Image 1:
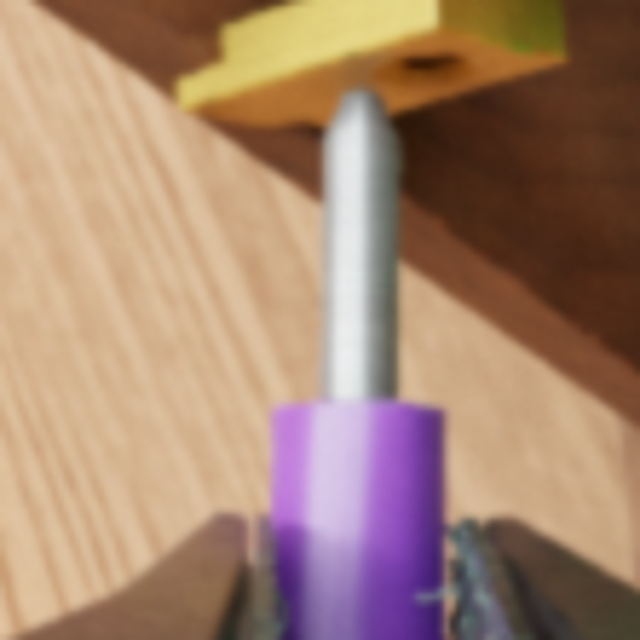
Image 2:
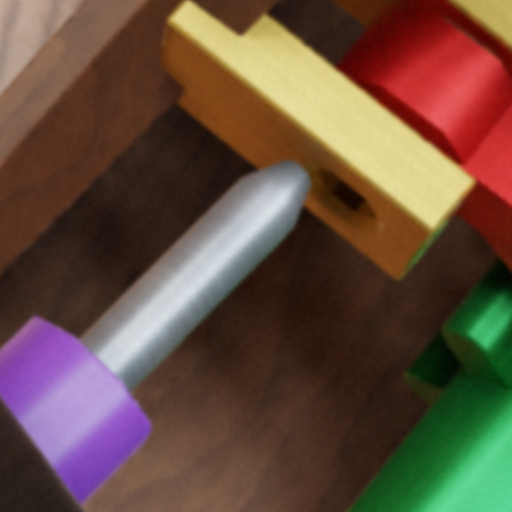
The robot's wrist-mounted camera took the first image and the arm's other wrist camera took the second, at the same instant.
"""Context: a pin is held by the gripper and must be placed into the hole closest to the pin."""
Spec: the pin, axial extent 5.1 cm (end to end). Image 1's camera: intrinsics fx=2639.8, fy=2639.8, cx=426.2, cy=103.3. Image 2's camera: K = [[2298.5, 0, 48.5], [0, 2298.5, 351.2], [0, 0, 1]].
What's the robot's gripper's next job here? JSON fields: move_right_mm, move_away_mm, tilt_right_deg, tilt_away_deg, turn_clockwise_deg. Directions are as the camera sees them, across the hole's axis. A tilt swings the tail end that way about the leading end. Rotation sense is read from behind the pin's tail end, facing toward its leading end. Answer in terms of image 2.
{"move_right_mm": 4.2, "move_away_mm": 3.0, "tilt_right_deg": 4, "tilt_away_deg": 2, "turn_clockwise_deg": 0}
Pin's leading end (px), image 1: (362, 92)
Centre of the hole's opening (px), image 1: (426, 69)
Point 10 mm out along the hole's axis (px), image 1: (437, 193)
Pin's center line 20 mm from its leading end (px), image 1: (359, 346)
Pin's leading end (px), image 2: (299, 171)
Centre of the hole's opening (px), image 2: (341, 199)
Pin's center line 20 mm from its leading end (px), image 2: (134, 335)
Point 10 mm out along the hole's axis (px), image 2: (267, 287)
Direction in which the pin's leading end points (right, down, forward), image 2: [0.69, -0.69, 0.22]
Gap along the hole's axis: 1.4 mm
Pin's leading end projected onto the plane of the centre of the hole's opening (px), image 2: (310, 158)
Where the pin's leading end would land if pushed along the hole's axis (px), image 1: (360, 75)
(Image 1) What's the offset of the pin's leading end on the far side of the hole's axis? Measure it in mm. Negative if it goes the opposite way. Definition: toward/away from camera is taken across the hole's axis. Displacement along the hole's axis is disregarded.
+0.1
